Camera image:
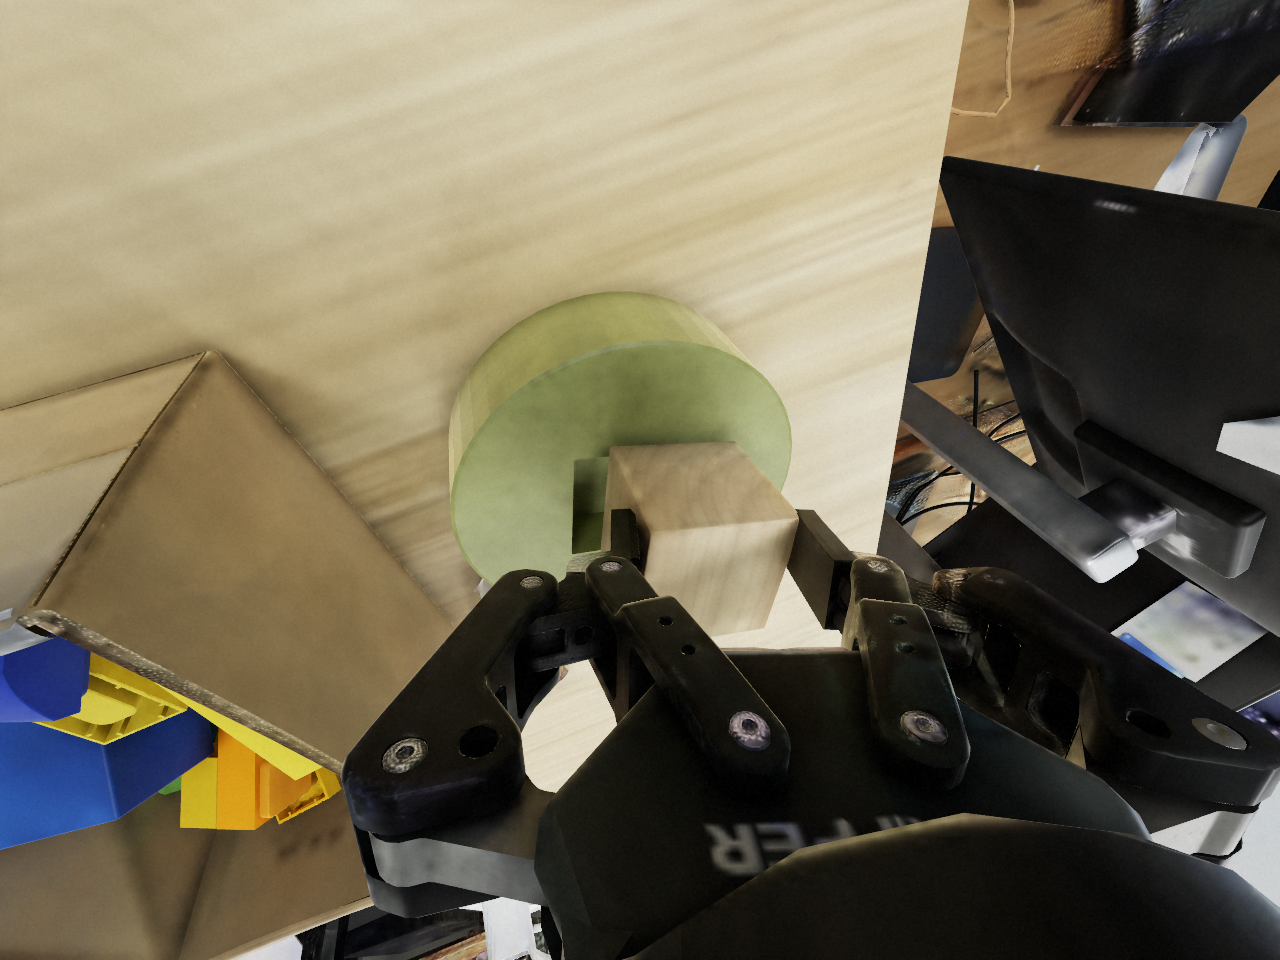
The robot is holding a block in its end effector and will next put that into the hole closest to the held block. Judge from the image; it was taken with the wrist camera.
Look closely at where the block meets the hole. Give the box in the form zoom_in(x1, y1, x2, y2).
zoom_in(520, 340, 850, 670)
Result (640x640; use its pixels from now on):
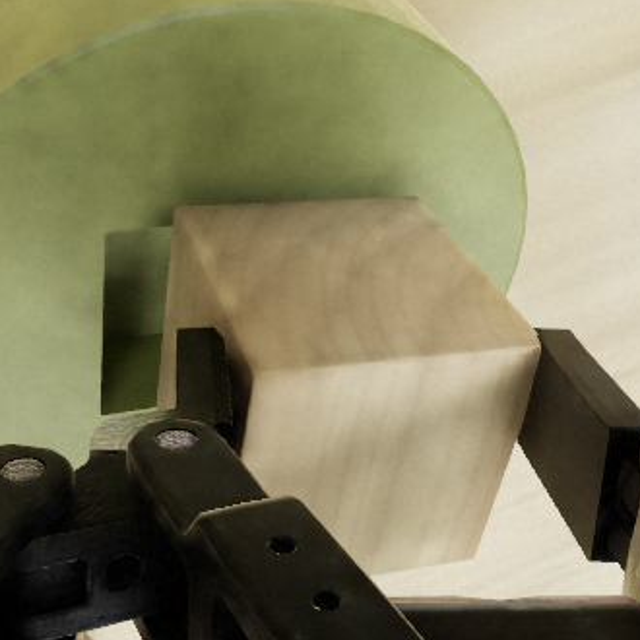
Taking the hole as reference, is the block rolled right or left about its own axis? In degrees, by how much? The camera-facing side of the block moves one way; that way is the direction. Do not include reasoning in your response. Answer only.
Right, 2 degrees
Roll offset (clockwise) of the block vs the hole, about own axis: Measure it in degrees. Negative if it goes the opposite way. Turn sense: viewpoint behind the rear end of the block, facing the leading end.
2
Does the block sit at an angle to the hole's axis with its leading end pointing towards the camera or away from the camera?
Away
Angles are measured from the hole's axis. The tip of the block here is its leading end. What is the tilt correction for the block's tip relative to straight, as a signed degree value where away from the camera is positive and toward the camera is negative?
-6°
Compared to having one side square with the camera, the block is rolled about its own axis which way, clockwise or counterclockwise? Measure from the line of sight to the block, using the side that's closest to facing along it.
Clockwise
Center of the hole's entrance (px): (222, 316)
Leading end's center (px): (282, 306)
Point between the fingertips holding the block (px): (365, 369)
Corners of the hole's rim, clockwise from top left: (105, 232), (355, 208), (315, 383), (100, 415)
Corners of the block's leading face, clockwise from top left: (173, 204), (418, 194), (371, 388), (154, 411)
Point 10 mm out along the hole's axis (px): (235, 348)
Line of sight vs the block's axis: 41 degrees
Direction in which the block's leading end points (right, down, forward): [-0.28, -0.54, 0.79]
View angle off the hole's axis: 46 degrees
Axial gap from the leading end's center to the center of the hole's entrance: 5.9 mm
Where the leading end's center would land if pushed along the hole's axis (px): (273, 288)
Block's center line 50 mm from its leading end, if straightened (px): (375, 497)
